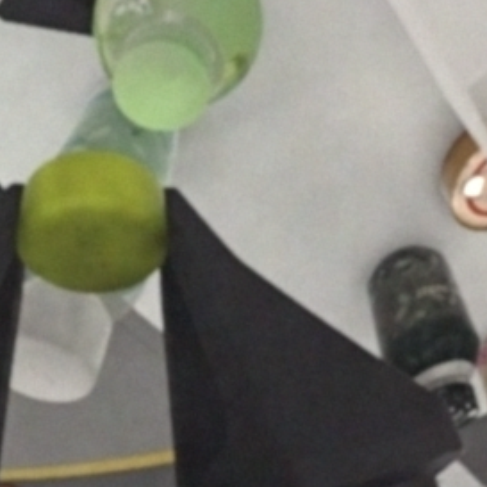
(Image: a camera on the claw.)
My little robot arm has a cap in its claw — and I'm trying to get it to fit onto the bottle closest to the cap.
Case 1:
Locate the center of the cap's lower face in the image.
(93, 205)
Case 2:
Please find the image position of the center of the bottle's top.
(160, 87)
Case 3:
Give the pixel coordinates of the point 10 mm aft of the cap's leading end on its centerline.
(91, 239)
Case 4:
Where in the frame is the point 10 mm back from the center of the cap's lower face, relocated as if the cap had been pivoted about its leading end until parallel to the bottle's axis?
(81, 235)
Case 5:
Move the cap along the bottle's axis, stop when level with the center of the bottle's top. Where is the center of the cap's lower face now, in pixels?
(124, 125)
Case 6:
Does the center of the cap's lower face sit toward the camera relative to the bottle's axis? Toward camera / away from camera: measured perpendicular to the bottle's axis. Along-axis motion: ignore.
No
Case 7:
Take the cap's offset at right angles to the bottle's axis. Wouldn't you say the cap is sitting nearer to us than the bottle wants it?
No
